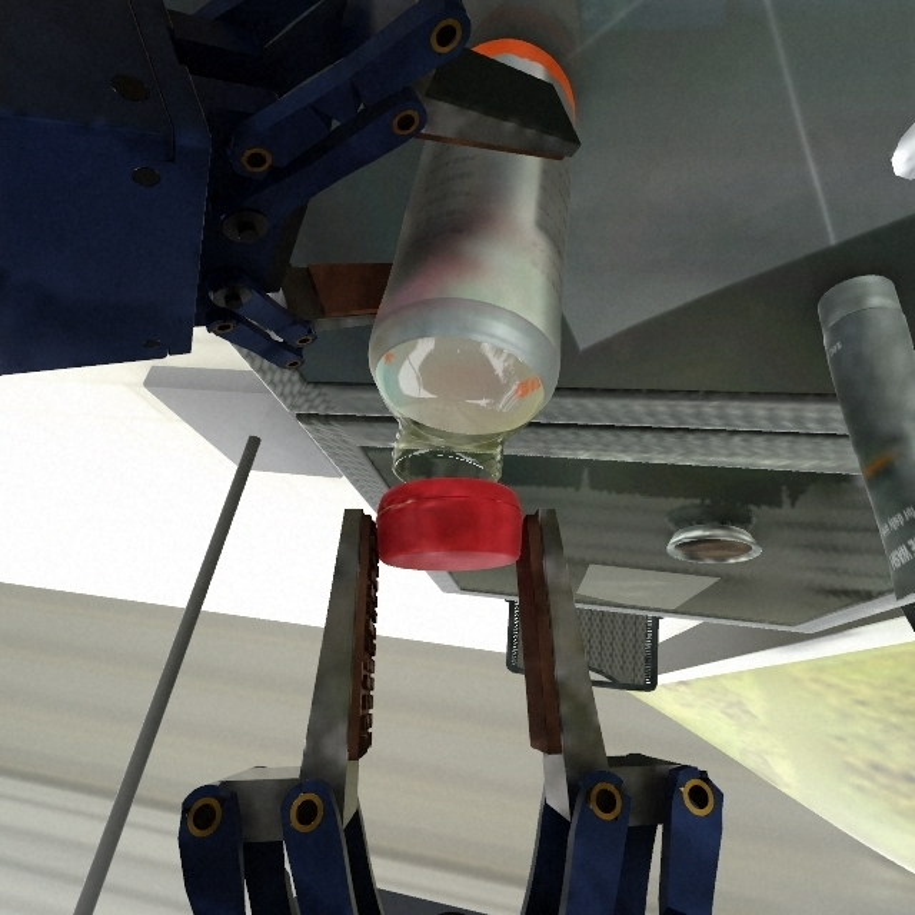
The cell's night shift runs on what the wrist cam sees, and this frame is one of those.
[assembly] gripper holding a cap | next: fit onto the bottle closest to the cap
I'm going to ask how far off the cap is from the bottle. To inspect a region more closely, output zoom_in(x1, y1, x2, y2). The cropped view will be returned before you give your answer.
zoom_in(340, 410, 550, 620)
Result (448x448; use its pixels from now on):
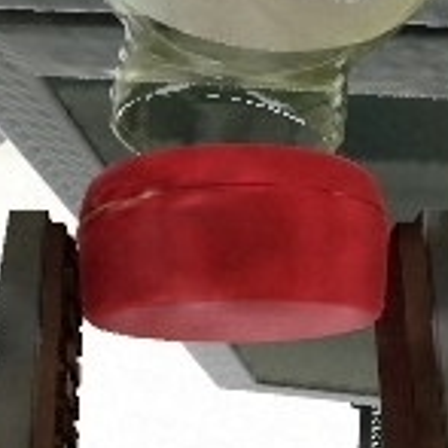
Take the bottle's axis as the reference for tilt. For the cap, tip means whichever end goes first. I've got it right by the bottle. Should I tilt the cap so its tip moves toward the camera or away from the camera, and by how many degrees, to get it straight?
Tip away from the camera, 5°
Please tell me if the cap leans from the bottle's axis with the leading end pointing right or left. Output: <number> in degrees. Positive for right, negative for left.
-10
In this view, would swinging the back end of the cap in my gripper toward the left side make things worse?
No
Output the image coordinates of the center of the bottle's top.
(222, 143)
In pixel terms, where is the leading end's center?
(232, 184)
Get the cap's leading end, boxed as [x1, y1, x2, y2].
[87, 139, 376, 219]
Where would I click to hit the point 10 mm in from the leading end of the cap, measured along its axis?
(233, 261)
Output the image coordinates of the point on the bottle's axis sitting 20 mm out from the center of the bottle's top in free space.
(197, 290)
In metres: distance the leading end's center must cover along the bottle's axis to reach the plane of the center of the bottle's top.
0.006 m
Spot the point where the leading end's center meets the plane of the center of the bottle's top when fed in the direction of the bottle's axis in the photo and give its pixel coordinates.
(238, 145)
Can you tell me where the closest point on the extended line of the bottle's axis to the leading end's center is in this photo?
(215, 182)
